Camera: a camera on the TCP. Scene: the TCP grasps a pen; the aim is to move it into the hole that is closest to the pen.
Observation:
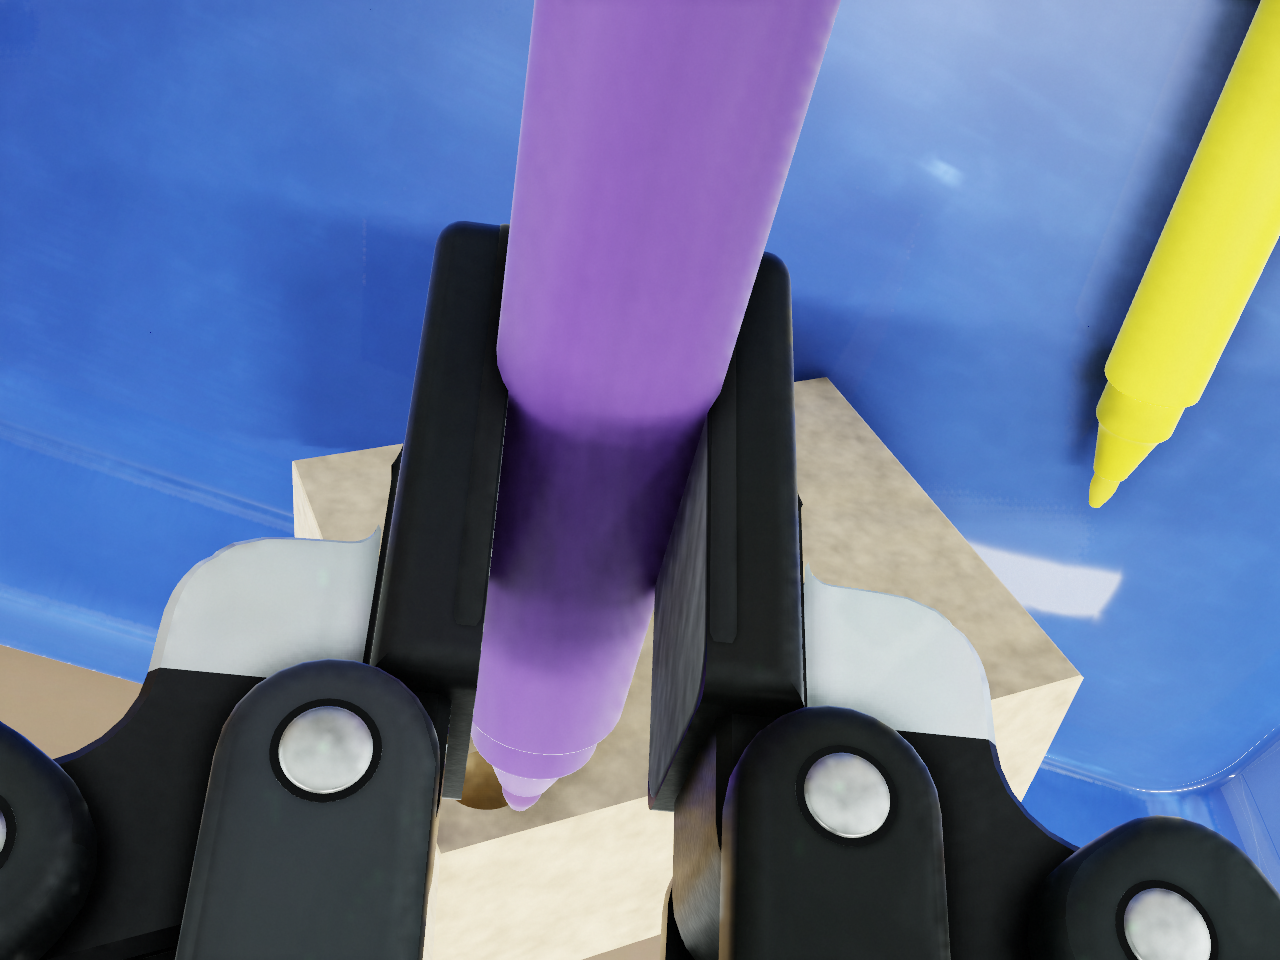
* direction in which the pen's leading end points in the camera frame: [-0.16, 0.61, 0.78]
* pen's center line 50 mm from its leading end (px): [571, 550]
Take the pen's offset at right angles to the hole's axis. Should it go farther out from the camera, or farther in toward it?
Farther out from the camera, 6.5 mm.
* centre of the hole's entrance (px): [484, 780]
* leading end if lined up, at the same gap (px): [487, 755]
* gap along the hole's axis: 4.6 mm
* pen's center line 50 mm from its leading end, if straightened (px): [562, 456]
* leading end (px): [518, 805]
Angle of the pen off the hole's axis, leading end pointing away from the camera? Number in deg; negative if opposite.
+12.3
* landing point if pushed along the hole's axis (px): [515, 829]
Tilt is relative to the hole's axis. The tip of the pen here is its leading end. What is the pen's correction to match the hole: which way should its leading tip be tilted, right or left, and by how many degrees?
Right, 1.6 degrees
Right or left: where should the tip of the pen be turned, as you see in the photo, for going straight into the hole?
right
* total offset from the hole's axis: 7.7 mm
